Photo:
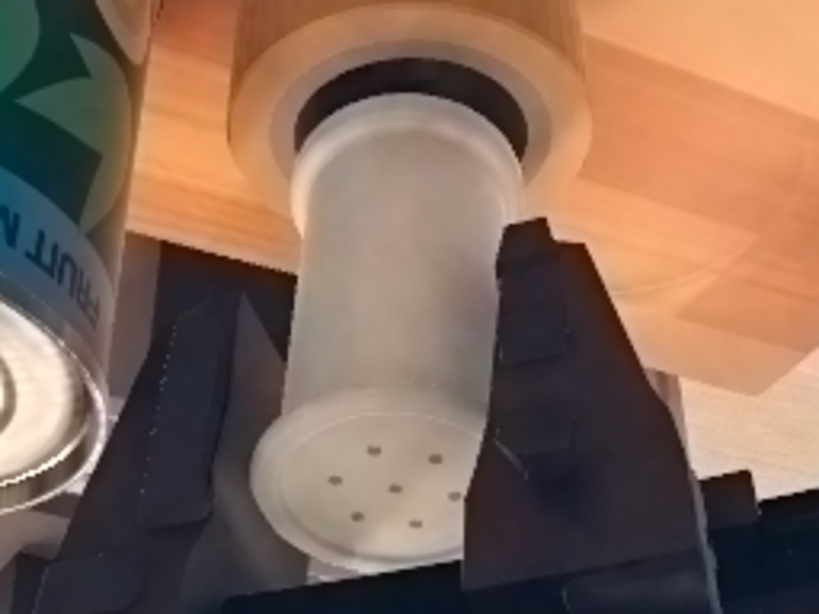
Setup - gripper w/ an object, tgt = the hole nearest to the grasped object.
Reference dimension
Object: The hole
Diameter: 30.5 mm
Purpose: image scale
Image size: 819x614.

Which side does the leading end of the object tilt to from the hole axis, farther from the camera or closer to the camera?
Farther

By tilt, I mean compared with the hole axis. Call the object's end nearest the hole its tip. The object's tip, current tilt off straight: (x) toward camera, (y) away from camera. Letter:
y

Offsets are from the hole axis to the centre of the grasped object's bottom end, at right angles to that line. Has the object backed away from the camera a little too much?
Yes

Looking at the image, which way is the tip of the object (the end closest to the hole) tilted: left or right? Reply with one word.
right

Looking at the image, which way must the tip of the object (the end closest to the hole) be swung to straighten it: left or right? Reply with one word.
left

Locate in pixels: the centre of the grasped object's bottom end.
(407, 184)

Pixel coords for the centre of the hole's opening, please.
(410, 140)

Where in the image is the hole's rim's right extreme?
(528, 137)

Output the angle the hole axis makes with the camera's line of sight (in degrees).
49°

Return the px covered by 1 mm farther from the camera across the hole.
5.1

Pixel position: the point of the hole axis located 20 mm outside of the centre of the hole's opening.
(413, 263)

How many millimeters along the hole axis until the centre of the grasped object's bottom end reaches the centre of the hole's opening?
5.5 mm

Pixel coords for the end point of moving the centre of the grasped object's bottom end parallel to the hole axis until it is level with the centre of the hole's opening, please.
(406, 151)

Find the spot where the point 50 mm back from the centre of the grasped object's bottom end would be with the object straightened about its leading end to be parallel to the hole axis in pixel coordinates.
(414, 537)
